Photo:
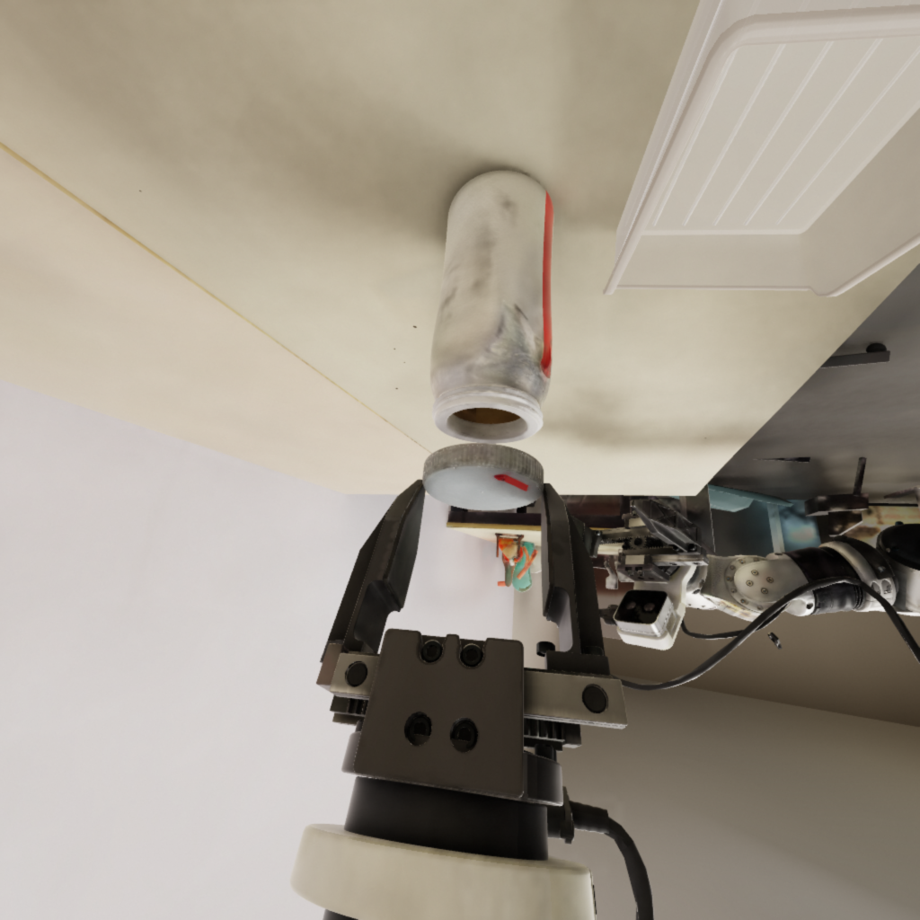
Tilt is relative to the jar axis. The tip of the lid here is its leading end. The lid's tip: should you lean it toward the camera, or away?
toward

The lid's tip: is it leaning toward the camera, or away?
away

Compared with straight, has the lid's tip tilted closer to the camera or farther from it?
Farther from the camera.

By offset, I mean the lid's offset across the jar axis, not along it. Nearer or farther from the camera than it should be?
farther
